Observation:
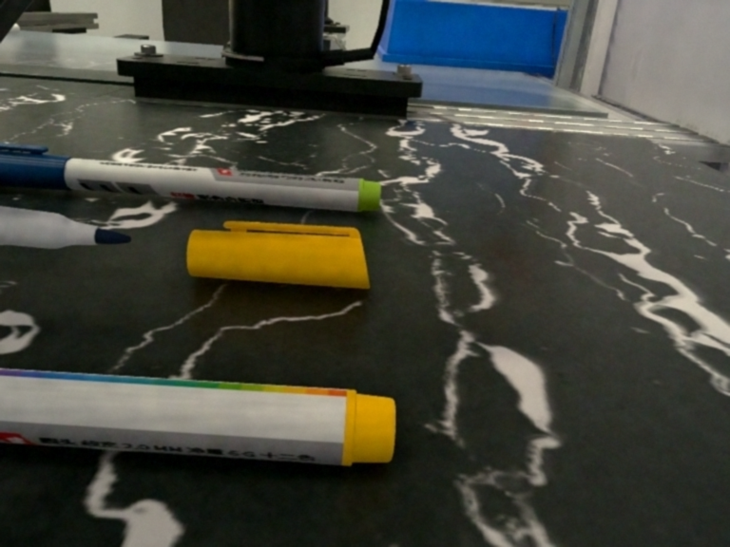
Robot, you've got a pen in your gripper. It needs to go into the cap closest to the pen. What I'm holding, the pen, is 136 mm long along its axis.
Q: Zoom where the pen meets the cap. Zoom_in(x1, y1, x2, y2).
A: zoom_in(0, 80, 290, 370)
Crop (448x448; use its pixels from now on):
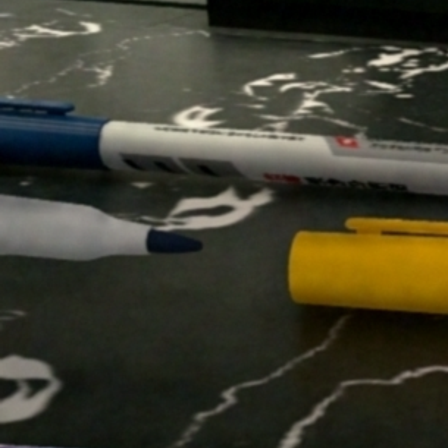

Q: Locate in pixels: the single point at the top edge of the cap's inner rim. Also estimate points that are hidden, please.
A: (299, 236)

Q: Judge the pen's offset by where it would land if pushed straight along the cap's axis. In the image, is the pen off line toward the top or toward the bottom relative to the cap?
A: Toward the top

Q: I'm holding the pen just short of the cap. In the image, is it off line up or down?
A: up

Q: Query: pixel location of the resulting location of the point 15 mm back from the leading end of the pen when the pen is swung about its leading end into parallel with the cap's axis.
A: (98, 240)

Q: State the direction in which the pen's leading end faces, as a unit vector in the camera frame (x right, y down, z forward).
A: [0.99, 0.11, 0.05]

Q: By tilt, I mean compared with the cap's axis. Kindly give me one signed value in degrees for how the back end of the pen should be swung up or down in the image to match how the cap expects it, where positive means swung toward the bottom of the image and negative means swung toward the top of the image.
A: +3°

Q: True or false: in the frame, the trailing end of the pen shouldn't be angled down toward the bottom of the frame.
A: False

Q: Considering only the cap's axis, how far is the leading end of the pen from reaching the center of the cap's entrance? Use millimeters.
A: 12.3 mm

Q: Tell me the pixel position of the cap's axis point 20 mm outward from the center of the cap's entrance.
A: (165, 259)

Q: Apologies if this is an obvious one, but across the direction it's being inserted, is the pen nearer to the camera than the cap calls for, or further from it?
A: nearer

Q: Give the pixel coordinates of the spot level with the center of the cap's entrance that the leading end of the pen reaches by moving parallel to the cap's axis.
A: (288, 251)

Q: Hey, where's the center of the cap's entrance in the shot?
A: (298, 267)

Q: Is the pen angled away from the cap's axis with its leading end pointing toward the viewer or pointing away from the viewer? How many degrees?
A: 1° away

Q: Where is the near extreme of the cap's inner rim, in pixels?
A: (290, 266)

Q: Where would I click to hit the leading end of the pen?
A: (203, 246)

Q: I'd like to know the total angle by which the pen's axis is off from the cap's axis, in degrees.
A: 3
